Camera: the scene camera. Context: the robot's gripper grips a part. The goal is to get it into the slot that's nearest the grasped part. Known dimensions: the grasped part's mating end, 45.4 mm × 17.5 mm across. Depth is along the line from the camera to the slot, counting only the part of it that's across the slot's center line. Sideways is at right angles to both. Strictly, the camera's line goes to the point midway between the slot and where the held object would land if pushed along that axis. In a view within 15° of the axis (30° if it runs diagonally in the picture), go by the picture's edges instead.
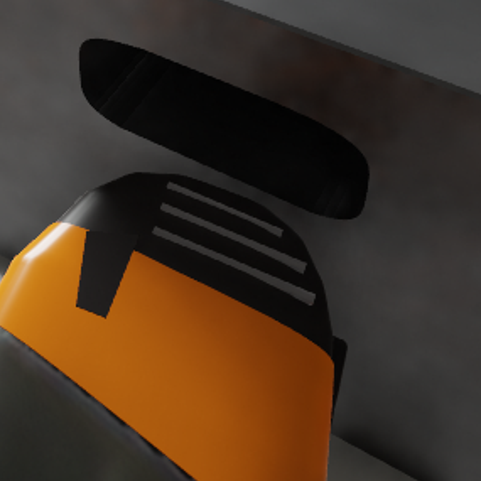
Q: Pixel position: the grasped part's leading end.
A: (216, 208)
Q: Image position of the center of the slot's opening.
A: (213, 124)
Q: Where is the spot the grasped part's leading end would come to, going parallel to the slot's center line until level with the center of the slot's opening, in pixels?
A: (234, 179)
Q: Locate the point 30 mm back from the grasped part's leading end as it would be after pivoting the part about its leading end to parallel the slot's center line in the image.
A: (101, 388)
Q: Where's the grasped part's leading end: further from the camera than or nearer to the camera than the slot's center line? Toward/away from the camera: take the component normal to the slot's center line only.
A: Further
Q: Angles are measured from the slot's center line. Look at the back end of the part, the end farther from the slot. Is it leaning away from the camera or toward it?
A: Away
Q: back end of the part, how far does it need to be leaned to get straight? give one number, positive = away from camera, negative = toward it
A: -4.2°
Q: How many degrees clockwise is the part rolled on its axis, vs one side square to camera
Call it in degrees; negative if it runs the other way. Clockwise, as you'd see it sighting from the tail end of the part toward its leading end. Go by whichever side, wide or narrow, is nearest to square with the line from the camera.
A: -2.3
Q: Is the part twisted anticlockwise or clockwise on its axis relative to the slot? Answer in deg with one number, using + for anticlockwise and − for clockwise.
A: -9.1
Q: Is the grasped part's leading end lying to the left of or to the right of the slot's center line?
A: Right
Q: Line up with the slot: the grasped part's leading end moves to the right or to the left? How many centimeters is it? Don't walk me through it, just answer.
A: Left, 0.7 cm
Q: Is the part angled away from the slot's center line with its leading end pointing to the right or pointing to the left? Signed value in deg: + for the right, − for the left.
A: -11.9
